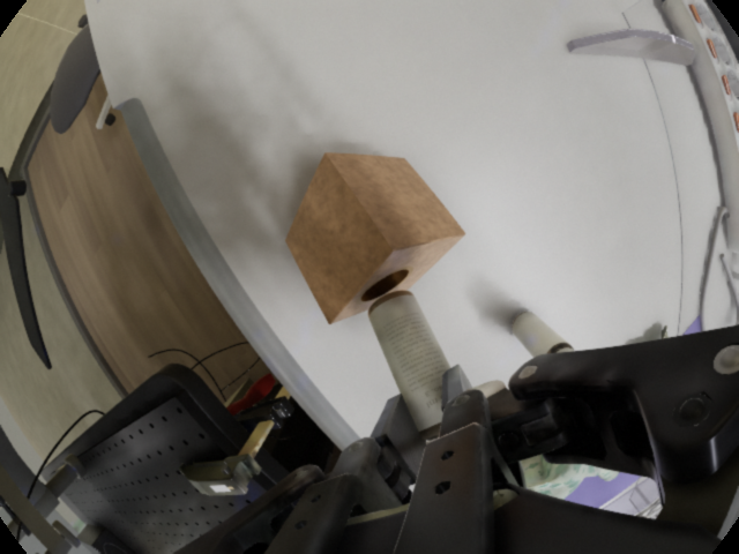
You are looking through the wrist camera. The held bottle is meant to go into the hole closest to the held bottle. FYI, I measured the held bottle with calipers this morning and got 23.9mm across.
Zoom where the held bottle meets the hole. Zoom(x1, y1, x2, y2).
zoom(310, 230, 520, 440)
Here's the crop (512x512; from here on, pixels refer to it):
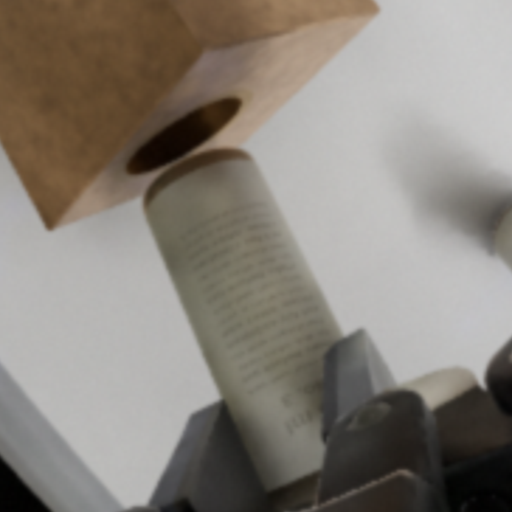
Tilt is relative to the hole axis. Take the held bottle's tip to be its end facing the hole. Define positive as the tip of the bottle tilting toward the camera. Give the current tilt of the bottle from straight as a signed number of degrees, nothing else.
-14
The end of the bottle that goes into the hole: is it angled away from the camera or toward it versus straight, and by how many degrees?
Away from the camera, 14°
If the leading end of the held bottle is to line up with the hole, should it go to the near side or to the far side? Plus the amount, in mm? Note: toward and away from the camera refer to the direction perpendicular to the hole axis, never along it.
Unclear from this view: somewhere between 1 mm to the near side and 9 mm to the far side. A closer look or another angle would help.
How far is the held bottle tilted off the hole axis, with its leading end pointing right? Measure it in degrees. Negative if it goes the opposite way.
+6
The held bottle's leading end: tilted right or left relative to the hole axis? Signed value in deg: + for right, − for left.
+6
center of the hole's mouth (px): (184, 137)
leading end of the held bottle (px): (196, 179)
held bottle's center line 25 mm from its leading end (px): (248, 293)
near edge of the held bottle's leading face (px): (182, 155)
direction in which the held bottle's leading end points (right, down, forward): [-0.35, -0.78, 0.51]
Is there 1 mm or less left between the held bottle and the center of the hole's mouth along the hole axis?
no
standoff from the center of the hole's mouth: 9 mm
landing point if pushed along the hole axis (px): (173, 143)
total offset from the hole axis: 3 mm
